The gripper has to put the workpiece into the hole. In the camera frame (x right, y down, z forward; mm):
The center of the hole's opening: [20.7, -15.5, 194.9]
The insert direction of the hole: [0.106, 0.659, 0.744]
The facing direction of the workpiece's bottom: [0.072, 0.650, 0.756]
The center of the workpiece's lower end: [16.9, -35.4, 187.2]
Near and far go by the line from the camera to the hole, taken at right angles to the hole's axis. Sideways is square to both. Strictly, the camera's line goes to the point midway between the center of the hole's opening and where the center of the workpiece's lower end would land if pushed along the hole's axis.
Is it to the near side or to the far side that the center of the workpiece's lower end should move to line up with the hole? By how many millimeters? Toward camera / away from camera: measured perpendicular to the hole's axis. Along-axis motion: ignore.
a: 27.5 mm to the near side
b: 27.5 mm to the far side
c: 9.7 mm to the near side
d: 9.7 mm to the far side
c

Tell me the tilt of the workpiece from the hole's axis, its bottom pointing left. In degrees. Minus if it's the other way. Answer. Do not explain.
+2

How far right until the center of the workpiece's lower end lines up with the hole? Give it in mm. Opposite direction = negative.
+2.1

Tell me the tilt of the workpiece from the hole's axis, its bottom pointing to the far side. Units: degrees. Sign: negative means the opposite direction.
+1
